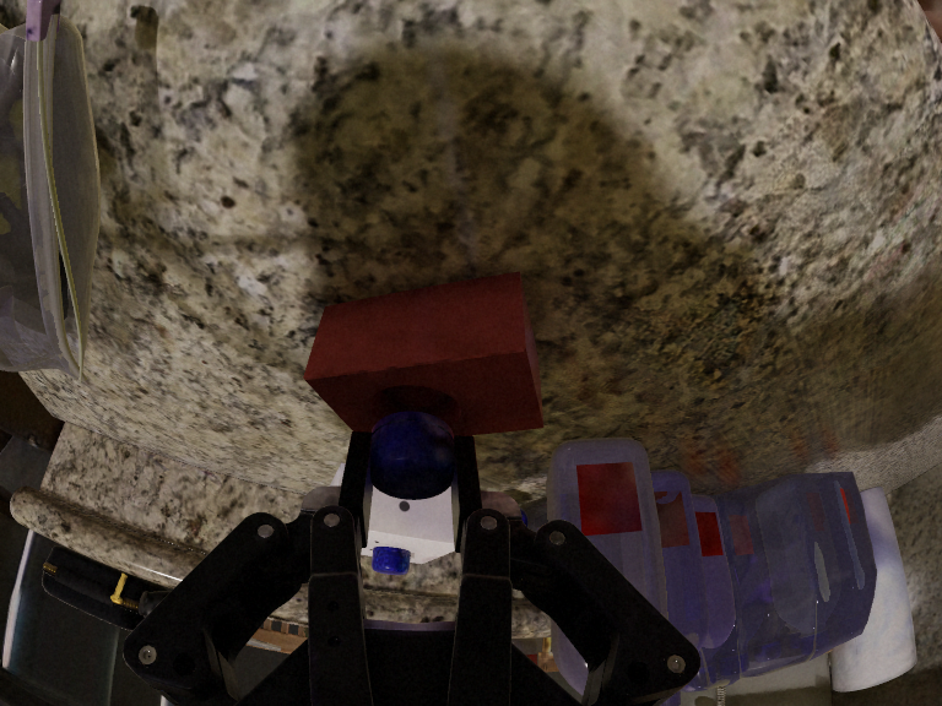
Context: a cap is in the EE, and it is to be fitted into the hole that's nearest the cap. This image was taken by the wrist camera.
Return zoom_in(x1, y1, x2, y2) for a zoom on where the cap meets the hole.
zoom_in(330, 350, 480, 500)
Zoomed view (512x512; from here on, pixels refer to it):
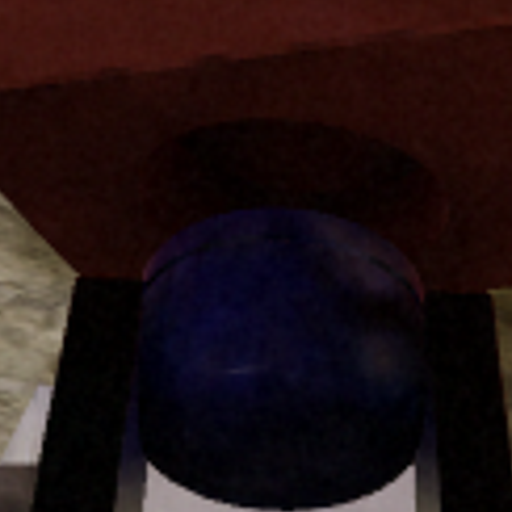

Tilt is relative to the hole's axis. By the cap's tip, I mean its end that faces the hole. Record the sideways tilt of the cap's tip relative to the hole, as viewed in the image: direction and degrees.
Left, 3°

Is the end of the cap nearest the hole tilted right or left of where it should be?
left

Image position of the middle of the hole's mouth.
(292, 204)

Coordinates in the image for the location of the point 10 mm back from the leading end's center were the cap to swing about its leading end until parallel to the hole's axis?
(273, 386)

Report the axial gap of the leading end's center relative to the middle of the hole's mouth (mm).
10.1

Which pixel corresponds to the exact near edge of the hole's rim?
(301, 120)

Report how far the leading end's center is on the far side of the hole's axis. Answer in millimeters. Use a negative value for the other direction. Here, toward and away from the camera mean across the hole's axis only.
3.6

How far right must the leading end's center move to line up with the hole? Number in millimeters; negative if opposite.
0.0

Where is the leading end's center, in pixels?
(281, 301)

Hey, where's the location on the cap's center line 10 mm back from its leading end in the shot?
(279, 377)

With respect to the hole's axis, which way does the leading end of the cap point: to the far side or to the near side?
far side

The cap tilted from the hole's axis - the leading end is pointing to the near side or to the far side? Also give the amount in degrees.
12° to the far side

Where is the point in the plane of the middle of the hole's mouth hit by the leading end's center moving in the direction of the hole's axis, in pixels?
(290, 220)

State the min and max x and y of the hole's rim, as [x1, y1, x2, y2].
[138, 118, 447, 276]

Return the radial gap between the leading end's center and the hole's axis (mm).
3.6
